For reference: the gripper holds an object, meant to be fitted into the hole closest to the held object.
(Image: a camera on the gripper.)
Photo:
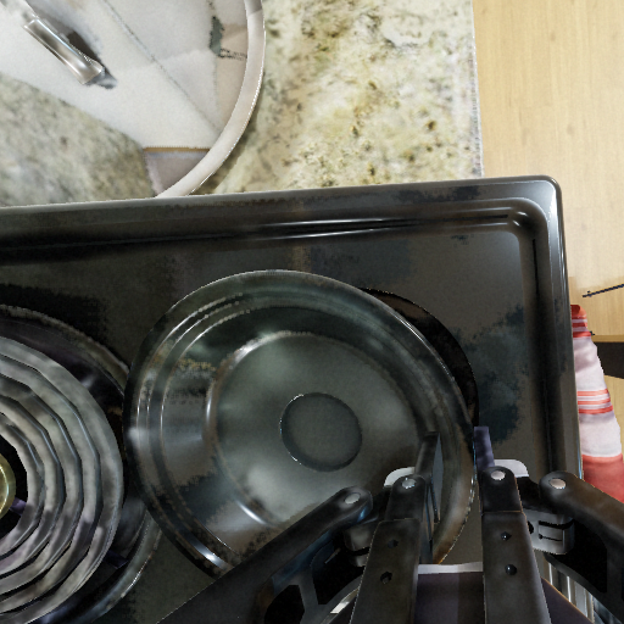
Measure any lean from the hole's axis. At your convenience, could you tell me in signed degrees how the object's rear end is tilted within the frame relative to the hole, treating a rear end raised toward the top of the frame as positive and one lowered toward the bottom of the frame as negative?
-9°
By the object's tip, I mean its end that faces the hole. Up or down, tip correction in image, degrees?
Down 9°
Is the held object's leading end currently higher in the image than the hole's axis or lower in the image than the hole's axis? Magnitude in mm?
6 mm lower
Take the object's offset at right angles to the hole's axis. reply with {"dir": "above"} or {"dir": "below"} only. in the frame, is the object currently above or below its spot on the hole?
{"dir": "below"}
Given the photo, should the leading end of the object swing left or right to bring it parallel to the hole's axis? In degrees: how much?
4 degrees left
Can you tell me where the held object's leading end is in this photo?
(324, 429)
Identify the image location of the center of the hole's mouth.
(354, 413)
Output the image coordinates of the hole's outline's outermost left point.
(227, 413)
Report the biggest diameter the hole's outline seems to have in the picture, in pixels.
252
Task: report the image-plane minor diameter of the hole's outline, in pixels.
248
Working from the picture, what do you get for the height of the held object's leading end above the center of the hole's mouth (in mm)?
18
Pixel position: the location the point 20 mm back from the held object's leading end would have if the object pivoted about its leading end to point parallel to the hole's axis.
(310, 440)
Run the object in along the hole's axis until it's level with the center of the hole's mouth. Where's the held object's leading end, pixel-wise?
(334, 422)
